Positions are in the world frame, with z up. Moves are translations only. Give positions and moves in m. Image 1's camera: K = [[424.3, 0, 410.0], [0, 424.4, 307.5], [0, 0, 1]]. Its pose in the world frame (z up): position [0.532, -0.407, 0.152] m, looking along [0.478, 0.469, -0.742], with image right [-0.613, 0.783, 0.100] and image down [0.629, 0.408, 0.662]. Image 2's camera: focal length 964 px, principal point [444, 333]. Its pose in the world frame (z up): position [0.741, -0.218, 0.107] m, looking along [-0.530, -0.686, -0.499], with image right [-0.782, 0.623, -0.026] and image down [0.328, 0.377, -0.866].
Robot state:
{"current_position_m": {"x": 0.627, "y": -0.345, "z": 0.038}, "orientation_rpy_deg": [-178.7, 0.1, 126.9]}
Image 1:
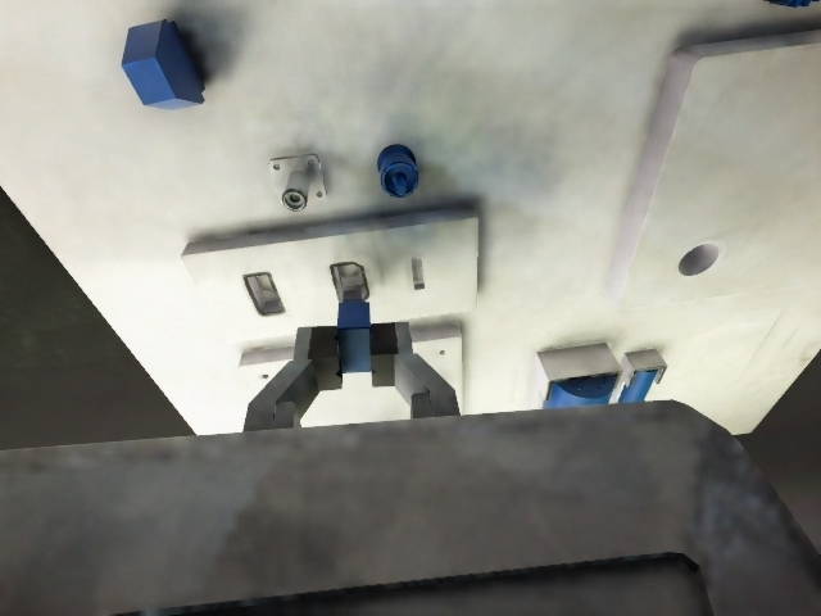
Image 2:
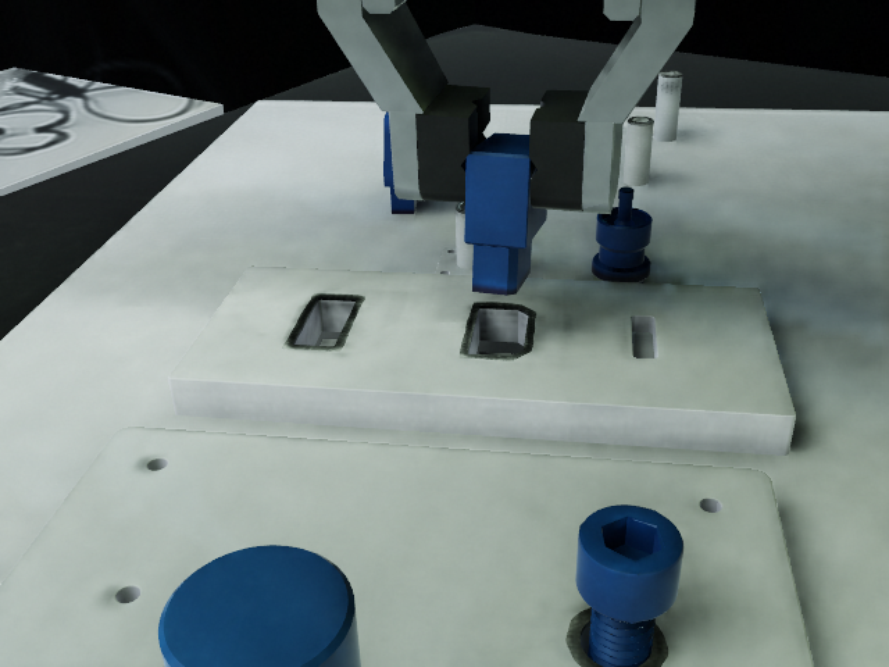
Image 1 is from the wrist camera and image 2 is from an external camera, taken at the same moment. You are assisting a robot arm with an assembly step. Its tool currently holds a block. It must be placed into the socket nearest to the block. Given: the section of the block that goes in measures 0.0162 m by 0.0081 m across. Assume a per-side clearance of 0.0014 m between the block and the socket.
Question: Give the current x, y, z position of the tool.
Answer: {"x": 0.627, "y": -0.345, "z": 0.038}
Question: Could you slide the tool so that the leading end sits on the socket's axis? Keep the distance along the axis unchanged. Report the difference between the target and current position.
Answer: {"x": -0.003, "y": -0.005, "z": 0.000}
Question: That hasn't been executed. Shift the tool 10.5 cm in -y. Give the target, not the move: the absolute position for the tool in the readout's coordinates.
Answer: {"x": 0.627, "y": -0.450, "z": 0.038}
